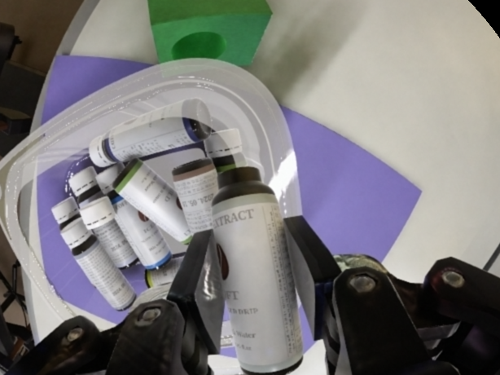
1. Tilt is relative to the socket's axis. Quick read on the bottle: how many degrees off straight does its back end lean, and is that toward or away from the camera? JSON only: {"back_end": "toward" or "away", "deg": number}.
{"back_end": "toward", "deg": 14}
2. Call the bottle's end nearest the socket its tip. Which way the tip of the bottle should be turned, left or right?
It should be turned to the left.
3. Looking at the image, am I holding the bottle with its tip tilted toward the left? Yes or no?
No
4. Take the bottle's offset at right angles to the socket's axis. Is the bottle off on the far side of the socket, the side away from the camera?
No
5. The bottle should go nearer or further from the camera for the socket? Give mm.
Further, 4.3 mm.
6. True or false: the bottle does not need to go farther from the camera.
False
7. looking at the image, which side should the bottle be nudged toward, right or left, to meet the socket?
left
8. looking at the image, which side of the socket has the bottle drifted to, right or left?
right
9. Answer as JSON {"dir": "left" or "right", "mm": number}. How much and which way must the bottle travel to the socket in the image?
{"dir": "left", "mm": 2.8}
